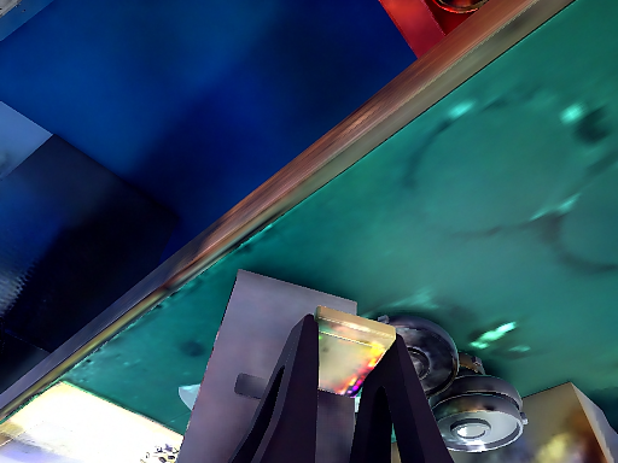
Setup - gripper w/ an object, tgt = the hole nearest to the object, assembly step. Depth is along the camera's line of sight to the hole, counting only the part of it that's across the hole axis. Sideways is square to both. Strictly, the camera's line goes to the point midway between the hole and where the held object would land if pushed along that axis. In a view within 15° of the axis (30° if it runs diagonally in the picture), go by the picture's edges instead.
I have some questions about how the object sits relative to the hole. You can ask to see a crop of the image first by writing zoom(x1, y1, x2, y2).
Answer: zoom(140, 220, 380, 460)
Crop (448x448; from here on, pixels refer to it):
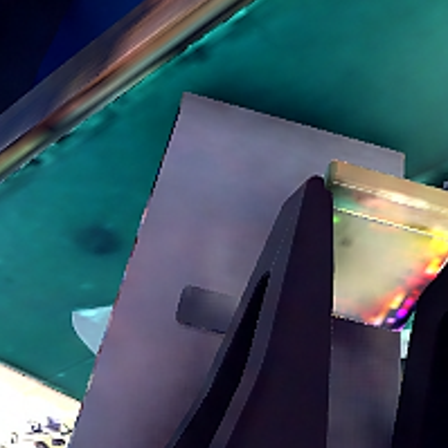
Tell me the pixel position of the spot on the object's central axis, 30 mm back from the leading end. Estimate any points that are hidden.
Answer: [397, 201]
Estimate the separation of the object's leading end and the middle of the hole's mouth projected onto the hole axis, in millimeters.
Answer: 11.6 mm
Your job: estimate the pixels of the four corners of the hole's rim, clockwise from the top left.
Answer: [183, 283], [322, 318], [318, 358], [173, 322]
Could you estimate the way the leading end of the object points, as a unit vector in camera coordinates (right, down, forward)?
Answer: [-0.29, 0.76, 0.58]
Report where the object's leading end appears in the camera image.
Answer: [337, 307]
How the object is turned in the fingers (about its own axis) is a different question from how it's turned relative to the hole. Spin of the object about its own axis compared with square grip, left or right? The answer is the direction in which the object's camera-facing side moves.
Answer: Left
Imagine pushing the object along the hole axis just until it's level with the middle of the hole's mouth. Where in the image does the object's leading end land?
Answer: [318, 337]
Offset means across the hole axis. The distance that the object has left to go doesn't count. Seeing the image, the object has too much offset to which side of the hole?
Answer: The right
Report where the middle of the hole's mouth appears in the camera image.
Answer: [250, 320]
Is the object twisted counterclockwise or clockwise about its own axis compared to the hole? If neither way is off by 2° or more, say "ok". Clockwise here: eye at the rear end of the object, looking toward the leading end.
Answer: ok
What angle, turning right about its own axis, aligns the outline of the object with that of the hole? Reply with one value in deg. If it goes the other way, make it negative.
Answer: 0.3
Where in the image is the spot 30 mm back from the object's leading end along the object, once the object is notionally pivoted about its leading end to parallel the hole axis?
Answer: [397, 210]
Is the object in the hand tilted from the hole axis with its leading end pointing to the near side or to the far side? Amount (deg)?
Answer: Near side, 3.2°
